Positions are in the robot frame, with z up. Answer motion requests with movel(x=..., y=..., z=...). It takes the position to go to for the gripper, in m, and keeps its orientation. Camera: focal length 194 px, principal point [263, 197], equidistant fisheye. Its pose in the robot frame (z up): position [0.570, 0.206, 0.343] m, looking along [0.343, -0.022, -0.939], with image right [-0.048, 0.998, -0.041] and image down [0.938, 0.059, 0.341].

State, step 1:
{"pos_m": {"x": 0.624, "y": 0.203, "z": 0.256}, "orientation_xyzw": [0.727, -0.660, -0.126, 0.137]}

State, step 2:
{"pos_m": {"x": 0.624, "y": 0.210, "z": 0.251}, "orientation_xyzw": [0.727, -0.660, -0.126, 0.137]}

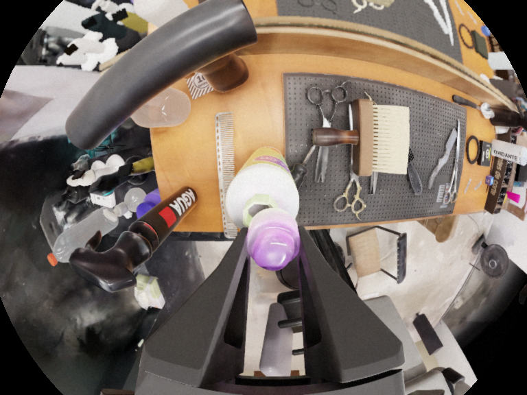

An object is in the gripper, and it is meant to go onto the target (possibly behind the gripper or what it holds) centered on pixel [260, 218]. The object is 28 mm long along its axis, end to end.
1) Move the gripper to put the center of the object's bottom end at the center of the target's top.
movel(x=0.621, y=0.202, z=0.244)
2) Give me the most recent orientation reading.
[0.727, -0.660, -0.126, 0.137]
